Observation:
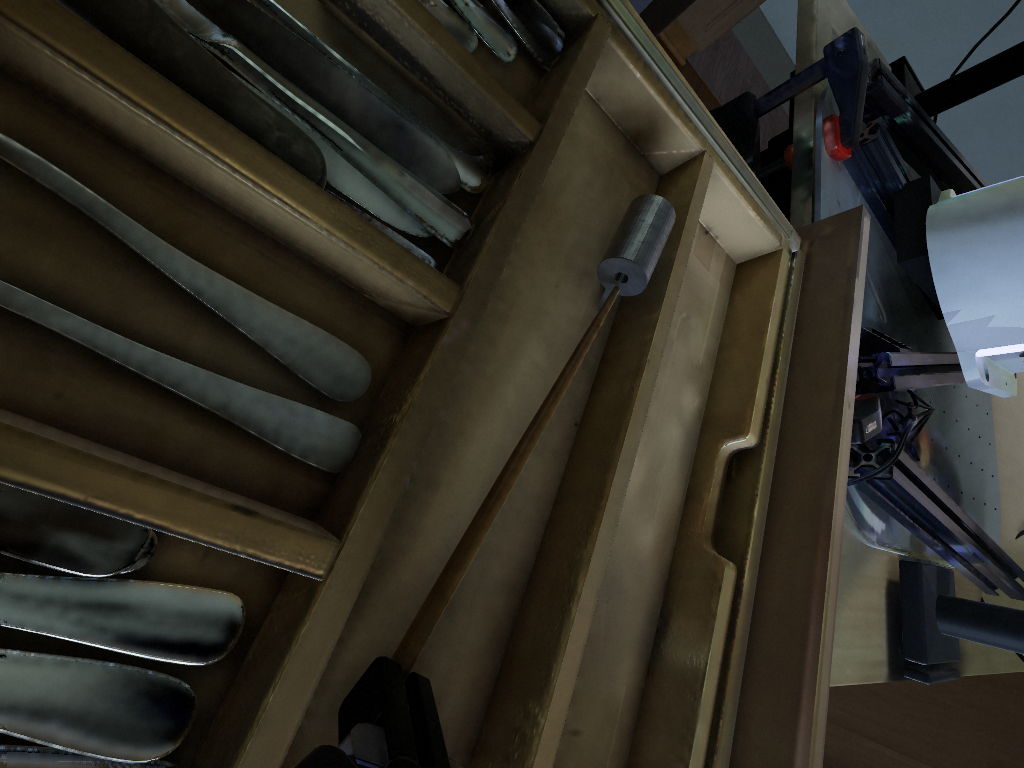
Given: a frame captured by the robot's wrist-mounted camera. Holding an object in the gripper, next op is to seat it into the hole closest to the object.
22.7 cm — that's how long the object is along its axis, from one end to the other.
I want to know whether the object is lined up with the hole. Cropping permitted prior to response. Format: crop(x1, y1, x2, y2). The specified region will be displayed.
crop(570, 250, 670, 350)
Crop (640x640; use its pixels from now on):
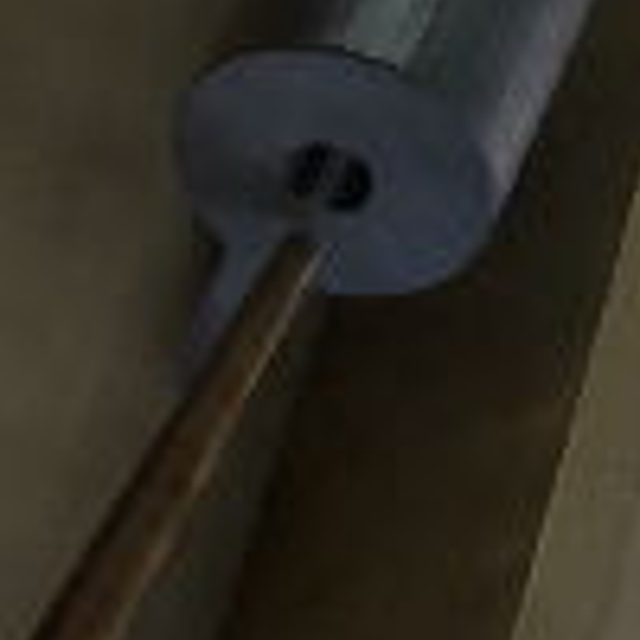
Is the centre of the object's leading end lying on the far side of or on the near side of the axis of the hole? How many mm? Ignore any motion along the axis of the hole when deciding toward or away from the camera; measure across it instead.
Far side, 4 mm
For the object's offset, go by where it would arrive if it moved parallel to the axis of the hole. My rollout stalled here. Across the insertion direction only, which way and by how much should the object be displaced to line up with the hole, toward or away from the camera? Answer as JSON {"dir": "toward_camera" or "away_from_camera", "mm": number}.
{"dir": "toward_camera", "mm": 4}
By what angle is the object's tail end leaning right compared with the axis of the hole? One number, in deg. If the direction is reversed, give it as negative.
-3
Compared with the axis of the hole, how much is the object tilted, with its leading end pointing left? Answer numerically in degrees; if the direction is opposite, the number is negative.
-3
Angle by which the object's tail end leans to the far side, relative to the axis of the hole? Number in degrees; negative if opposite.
-1
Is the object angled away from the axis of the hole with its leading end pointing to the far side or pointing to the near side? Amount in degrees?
Far side, 1 degree
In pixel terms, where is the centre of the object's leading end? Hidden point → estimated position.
[303, 240]
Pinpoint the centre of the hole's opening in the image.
[328, 178]
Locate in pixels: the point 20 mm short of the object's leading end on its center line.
[199, 421]
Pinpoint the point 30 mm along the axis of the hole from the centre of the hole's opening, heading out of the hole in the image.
[189, 469]
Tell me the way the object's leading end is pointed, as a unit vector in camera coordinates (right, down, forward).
[0.48, -0.77, 0.42]
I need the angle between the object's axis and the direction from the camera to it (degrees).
48 degrees
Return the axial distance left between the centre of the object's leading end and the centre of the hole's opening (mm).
3 mm
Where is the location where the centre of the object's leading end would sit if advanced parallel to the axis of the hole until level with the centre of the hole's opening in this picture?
[317, 210]
